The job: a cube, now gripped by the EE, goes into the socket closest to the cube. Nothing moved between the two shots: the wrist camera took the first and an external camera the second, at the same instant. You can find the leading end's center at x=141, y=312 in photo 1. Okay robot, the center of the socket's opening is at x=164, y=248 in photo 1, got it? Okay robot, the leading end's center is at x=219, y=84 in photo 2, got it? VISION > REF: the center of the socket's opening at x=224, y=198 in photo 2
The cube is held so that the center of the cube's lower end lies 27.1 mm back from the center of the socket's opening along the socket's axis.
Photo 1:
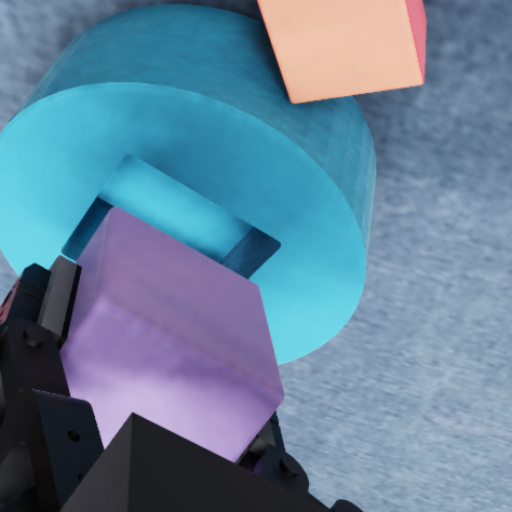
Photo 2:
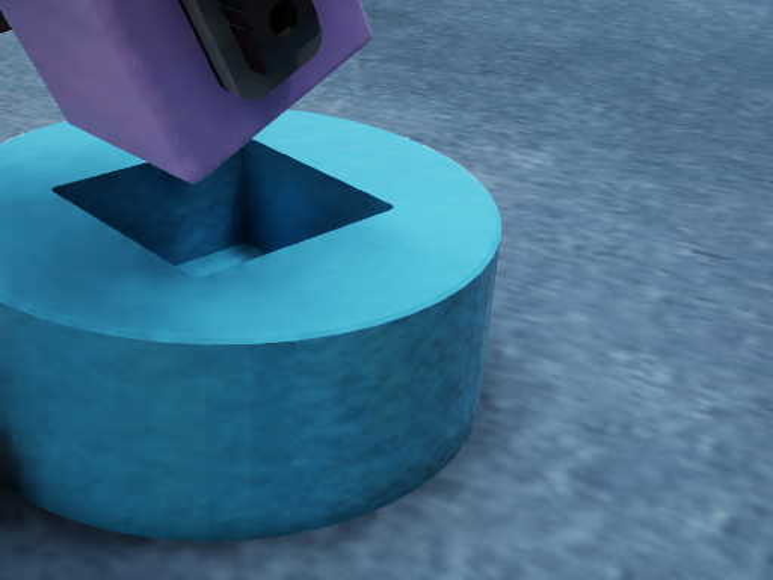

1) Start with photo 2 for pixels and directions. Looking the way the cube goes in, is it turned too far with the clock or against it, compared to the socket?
With it
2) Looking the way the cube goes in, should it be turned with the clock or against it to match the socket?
Against it
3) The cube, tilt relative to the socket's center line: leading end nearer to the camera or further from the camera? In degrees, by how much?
13° further
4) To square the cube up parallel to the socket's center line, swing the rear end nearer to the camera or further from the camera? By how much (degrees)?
13° further
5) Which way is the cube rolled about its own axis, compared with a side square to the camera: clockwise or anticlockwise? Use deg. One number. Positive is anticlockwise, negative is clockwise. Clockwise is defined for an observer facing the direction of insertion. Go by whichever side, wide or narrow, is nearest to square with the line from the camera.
25
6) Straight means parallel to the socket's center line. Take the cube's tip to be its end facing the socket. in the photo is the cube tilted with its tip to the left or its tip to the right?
right
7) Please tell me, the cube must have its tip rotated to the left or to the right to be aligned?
To the left.
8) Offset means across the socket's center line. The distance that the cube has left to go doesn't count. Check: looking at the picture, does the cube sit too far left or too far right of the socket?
Too far left
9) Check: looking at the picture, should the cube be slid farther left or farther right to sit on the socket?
Farther right
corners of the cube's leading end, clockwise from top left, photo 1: x=113, y=202, x=261, y=284, x=166, y=413, x=22, y=340
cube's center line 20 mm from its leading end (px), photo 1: x=139, y=353
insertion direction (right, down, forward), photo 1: [0.25, -0.59, 0.77]
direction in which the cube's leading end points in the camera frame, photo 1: [-0.05, -0.30, 0.95]
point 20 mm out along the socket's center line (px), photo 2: x=224, y=114
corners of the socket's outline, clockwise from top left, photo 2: x=48, y=188, x=245, y=135, x=397, y=207, x=196, y=279
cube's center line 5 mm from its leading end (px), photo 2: x=209, y=65
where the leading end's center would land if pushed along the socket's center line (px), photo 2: x=218, y=198
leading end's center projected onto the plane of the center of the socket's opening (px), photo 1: x=167, y=247
